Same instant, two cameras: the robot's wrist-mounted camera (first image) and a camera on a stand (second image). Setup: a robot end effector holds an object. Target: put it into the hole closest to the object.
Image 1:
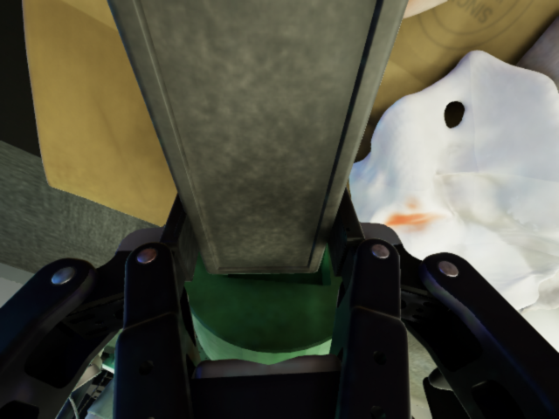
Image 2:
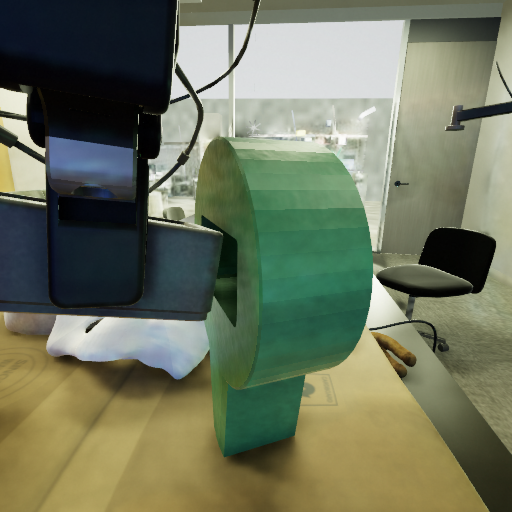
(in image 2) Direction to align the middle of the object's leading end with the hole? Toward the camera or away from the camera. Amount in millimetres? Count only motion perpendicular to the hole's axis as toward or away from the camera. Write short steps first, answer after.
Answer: Image 2: leading end at (201,263), hole at (216,263)
Image 1: leading end at (263,249), hole at (276,256)
Let g be the gap along the axis, d the offset away from image 2's camera, and s the offset downward in image 2
s ≈ -0.4 mm
In image 2 it looks 5.3 mm out along the axis: 0.97 g + 0.23 d = 5.3
In image 1 it looks -6.8 mm across the axis (right is positive): 0.97 d - 0.26 s = -6.8
Solving: g = 7.2 mm, d = -7.1 mm
Answer: Away, 7.1 mm

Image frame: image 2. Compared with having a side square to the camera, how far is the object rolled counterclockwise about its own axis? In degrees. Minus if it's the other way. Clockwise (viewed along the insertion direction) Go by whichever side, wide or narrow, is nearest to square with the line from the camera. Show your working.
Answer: Across its leading end, its midline runs from (196,298) to (207,227)
Square to the camera, that would run from (197,300) to (206,227)
So it's rolled about 9° clockwise
Answer: -9

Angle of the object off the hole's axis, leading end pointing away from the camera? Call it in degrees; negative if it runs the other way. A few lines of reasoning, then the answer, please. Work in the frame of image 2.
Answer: If it were straight, the object would be seen about 79° from end-on
It's seen about 77° from end-on
Its back end leans 79 - 77 = 2° toward the camera, so its leading end points away from the camera
Answer: +2

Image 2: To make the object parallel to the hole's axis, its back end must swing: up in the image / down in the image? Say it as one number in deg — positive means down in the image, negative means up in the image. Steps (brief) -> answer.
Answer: Leading end at (201,263)
50 mm back along its center line: (47,245)
If it were straight, that would be at (48,276)
The difference has a component of 30.4 px up in the image
At about 3.11 px/mm, that's 30.4 / 3.11 = 9.8 mm
Its back end leans asin(9.8 / 50) = 11° that way, so its leading end points down in the image
Answer: +11

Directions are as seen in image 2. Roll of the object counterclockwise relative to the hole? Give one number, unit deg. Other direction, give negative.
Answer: +6
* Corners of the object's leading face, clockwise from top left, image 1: (215,228), (309,227), (316,274), (208,275)
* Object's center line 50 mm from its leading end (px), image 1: (262,176)
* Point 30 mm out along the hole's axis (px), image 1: (277,212)
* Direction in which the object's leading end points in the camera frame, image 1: [-0.04, 0.65, 0.75]
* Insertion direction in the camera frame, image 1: [-0.04, 0.79, 0.61]
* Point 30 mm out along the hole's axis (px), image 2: (137,270)
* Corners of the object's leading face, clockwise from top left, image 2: (195,223), (226,233), (211,321), (185,283)
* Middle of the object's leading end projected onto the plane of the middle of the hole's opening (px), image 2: (220,262)
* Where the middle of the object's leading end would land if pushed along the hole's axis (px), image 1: (263,259)

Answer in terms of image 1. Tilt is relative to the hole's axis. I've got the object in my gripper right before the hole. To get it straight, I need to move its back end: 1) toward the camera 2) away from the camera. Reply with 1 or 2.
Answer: 2

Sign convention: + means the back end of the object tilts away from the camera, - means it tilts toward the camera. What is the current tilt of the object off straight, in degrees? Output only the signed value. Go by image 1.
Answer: -12
